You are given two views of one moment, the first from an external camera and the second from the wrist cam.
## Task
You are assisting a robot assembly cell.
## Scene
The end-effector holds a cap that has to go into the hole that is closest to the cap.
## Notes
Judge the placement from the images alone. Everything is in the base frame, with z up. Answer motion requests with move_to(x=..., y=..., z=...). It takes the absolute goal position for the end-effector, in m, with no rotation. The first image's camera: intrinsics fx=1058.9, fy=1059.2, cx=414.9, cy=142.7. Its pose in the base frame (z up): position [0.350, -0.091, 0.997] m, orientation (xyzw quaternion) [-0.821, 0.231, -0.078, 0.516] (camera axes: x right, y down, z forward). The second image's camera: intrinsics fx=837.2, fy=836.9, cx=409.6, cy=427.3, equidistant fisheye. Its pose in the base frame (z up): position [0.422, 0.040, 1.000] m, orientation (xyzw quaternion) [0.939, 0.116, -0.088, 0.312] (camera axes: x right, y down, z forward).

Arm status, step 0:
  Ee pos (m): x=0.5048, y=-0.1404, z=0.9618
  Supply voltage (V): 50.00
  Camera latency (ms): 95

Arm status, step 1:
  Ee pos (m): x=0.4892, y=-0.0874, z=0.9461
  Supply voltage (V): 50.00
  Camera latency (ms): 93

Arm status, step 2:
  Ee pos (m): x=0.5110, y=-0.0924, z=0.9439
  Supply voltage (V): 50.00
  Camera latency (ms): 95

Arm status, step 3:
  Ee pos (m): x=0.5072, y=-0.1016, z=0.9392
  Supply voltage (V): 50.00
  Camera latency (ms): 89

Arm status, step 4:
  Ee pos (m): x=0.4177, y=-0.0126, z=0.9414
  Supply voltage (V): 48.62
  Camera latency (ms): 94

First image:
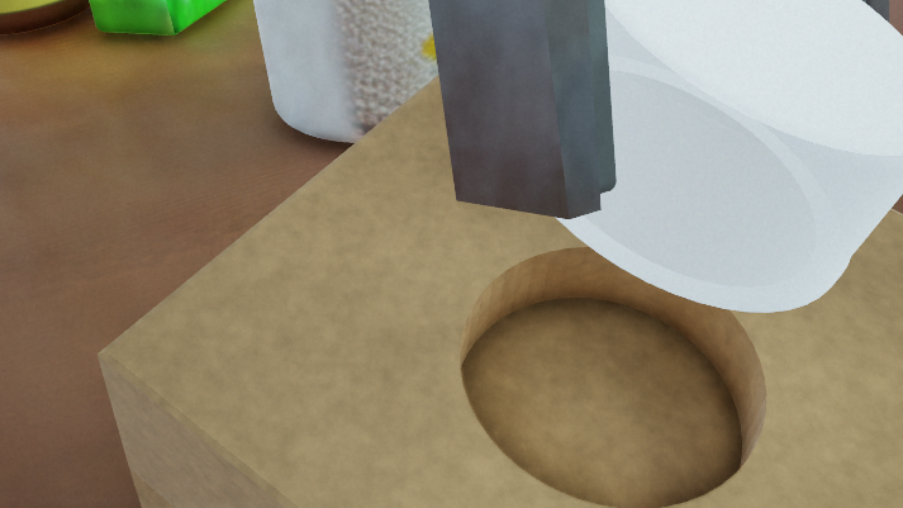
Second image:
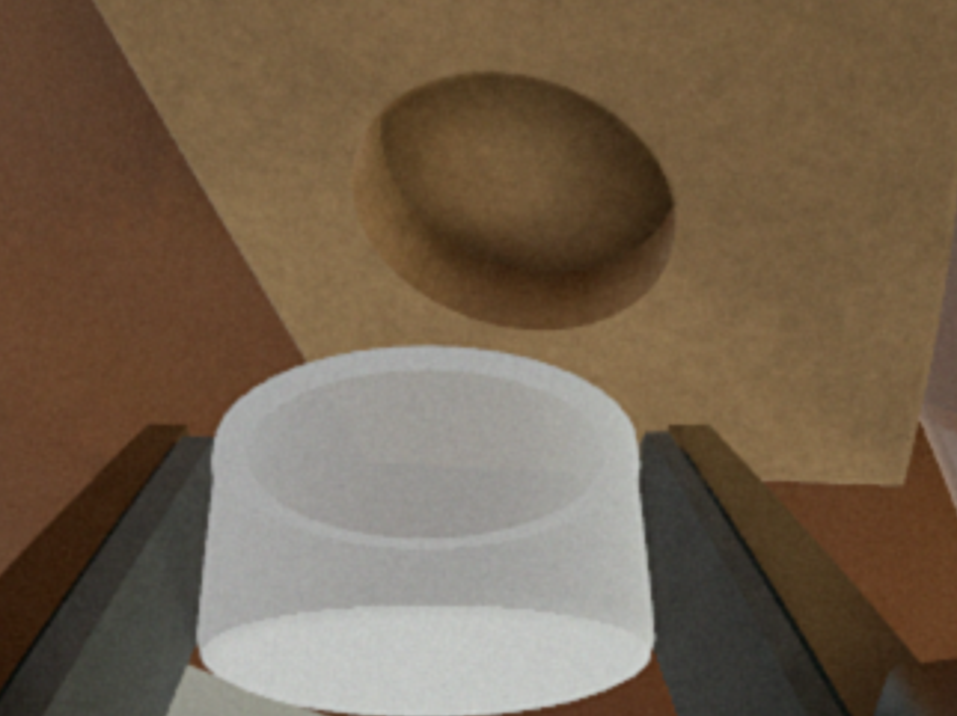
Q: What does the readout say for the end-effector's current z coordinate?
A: 0.9414 m

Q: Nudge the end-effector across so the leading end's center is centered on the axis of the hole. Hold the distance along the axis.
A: move_to(x=0.4178, y=-0.0125, z=0.9414)

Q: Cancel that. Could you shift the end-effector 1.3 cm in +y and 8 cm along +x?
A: move_to(x=0.4977, y=0.0004, z=0.9414)

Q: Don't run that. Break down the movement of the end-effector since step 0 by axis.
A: x=-0.0871, y=0.1278, z=-0.0204
